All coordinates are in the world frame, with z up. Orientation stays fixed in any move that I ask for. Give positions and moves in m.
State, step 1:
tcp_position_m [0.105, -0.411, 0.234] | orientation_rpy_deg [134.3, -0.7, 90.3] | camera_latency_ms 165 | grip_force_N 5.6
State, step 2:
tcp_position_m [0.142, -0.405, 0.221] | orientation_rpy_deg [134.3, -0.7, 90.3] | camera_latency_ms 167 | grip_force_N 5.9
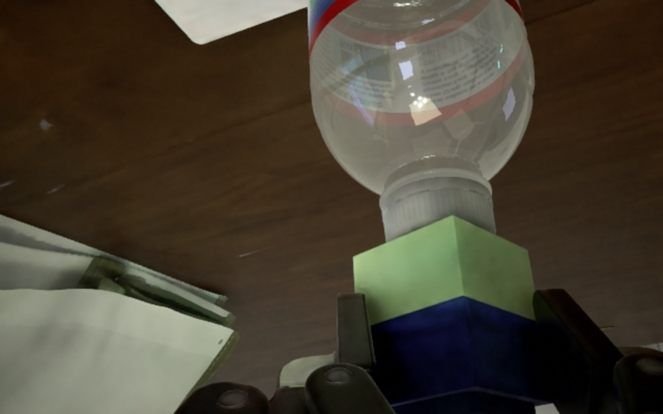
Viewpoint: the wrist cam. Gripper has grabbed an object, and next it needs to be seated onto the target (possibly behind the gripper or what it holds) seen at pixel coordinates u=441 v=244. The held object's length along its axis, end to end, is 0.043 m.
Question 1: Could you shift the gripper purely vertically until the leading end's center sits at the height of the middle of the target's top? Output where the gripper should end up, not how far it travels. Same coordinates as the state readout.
[0.142, -0.405, 0.220]
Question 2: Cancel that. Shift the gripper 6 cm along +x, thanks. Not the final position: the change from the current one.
[0.060, 0.000, 0.000]
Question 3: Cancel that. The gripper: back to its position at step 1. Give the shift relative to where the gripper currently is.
[-0.037, -0.006, 0.013]
